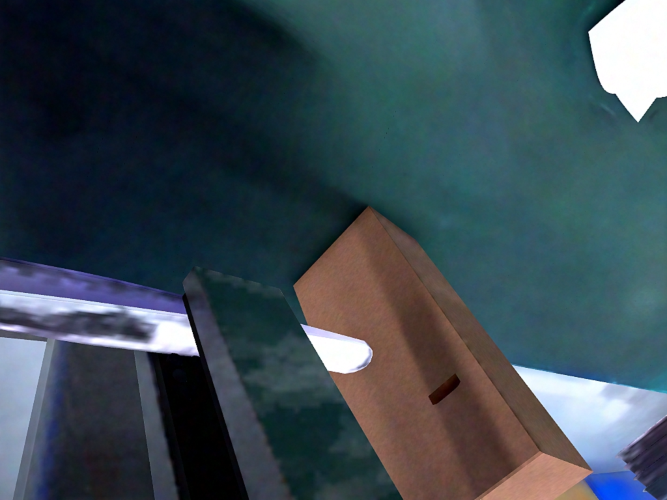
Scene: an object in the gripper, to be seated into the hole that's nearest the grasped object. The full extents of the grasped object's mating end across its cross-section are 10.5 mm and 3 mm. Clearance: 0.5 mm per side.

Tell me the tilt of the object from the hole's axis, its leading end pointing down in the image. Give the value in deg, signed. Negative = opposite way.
-8.4

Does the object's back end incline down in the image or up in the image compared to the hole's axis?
Down

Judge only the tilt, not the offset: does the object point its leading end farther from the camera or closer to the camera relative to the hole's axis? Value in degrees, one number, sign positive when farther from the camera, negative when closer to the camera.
1.2

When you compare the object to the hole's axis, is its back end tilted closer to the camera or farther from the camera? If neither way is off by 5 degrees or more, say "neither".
neither

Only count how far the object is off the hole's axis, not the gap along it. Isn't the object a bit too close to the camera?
No

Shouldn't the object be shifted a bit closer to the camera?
Yes

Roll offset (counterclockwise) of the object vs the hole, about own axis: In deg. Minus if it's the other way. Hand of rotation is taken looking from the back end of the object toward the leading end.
2.1

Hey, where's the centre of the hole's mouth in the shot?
(444, 390)

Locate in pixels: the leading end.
(366, 360)

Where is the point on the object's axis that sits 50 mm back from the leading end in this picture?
(200, 329)

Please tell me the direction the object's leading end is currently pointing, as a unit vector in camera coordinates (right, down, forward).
[0.72, 0.27, 0.64]

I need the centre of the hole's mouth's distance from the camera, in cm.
15.1 cm

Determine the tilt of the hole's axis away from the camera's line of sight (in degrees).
34.2 degrees

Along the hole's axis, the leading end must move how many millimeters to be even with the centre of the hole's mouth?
29.8 mm

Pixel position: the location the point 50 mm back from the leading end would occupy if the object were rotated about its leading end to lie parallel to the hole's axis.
(211, 294)

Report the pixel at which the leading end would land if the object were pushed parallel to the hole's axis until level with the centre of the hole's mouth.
(428, 386)

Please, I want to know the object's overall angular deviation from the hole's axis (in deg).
8.5 degrees
